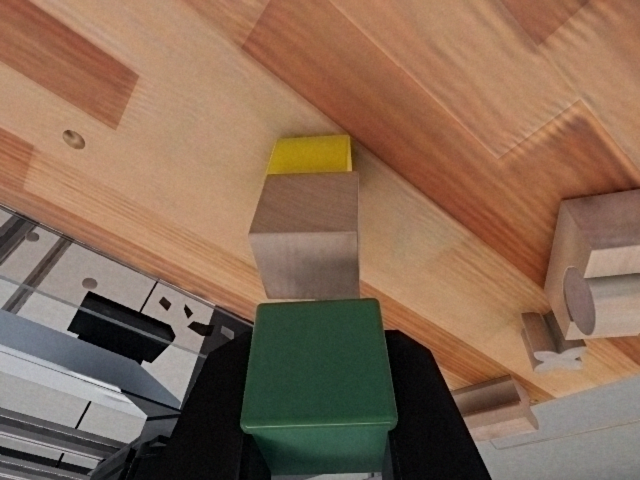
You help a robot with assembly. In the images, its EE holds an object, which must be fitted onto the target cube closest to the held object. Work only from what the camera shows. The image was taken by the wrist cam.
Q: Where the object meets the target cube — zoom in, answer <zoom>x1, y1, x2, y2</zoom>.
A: <zoom>150, 170, 460, 480</zoom>
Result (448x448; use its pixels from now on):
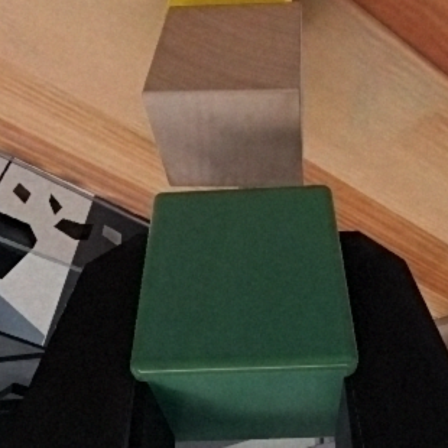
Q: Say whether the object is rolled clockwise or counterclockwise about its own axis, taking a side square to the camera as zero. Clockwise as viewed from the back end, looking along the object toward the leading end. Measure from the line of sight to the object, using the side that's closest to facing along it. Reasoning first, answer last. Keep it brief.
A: Across its leading end, its midline runs from [167, 239] to [328, 232]
Square to the camera, that would run from [166, 237] to [327, 234]
So it's rolled about 3° counterclockwise
So: counterclockwise
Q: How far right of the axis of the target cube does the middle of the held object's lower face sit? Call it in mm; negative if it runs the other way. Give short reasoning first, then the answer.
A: Leading end at [247, 236], target cube at [227, 146]
Gap along the axis ≈ 19.0 mm
Pushed straight on, it lands at [254, 154]
Its miss has a component of 27.6 px right
Scale that way ≈ 4.94 px/mm
Offset = 27.6 / 4.94 = 5.6 mm
So: 5.6
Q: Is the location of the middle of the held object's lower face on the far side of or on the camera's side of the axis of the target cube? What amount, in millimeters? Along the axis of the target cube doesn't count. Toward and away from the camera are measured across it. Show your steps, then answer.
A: Leading end at [247, 236], target cube at [227, 146]
Gap along the axis ≈ 19.0 mm
Pushed straight on, it lands at [254, 154]
Its miss has a component of 5.7 px away from the camera
Scale that way ≈ 3.21 px/mm
Offset = 5.7 / 3.21 = 1.8 mm
So: far side, 1.8 mm
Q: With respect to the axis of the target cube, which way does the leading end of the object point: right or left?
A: left
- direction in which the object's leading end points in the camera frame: [-0.01, -0.68, 0.73]
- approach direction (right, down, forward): [0.08, -0.70, 0.71]
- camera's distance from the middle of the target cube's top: 11.0 cm
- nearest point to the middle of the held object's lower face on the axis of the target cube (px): [216, 227]
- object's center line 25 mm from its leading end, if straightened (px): [233, 385]
